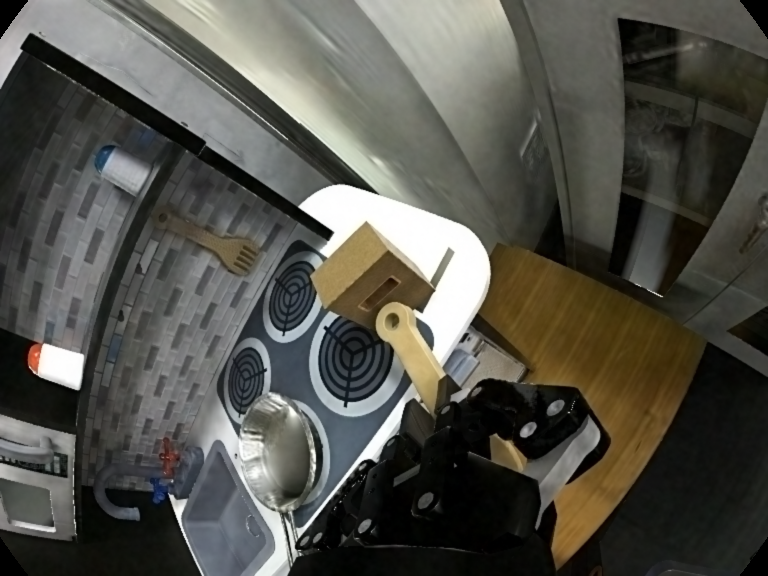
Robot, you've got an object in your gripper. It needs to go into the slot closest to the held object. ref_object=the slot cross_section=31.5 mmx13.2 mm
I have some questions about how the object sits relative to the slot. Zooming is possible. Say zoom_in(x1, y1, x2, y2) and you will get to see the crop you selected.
zoom_in(290, 210, 480, 400)
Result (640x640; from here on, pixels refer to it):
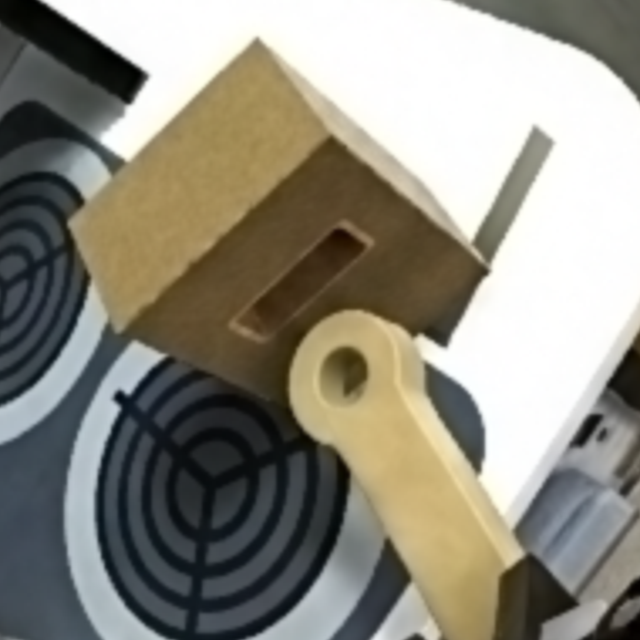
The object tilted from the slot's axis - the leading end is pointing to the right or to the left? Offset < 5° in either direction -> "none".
none
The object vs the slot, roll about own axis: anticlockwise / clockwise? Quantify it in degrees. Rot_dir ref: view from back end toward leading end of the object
6° anticlockwise
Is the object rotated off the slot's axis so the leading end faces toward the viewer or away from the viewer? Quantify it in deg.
1° away
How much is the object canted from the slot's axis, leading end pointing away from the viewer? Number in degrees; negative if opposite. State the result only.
1
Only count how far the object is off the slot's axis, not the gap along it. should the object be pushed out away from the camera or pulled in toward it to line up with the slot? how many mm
pulled in toward the camera, 6.8 mm
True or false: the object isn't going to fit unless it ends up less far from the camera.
True
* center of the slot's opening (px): [301, 283]
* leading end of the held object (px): [325, 332]
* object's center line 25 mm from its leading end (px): [376, 418]
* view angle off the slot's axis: 54°
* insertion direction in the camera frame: [-0.44, -0.67, 0.60]
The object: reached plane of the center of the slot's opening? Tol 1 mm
no
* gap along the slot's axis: 9.6 mm
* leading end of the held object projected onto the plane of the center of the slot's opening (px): [306, 302]
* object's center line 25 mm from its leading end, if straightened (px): [378, 418]
